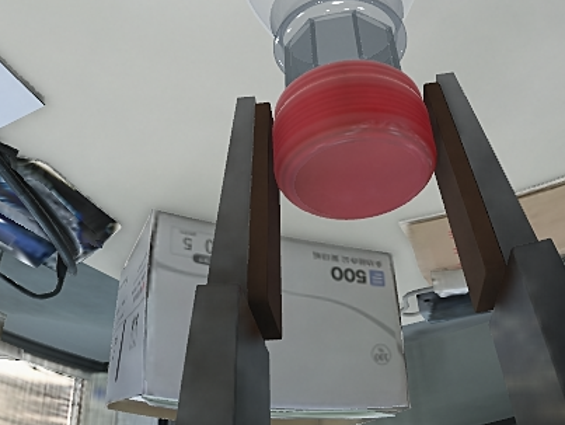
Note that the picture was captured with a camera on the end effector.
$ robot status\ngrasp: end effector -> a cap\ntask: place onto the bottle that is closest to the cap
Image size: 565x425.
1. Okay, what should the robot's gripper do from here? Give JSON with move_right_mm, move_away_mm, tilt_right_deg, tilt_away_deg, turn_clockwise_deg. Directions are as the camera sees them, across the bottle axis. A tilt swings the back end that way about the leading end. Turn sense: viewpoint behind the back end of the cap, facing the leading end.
{"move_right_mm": 0.1, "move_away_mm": -0.6, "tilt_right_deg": -1, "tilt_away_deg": 6, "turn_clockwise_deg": 0}

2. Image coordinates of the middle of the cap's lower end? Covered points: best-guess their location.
(348, 114)

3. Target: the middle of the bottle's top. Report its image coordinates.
(347, 97)

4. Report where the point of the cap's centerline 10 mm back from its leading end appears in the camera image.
(353, 149)

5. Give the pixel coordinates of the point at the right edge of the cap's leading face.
(422, 103)

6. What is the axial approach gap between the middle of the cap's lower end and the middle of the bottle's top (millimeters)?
4.3

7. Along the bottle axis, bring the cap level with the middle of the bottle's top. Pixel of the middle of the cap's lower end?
(347, 99)

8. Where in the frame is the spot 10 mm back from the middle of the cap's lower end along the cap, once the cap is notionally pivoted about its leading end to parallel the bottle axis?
(353, 153)
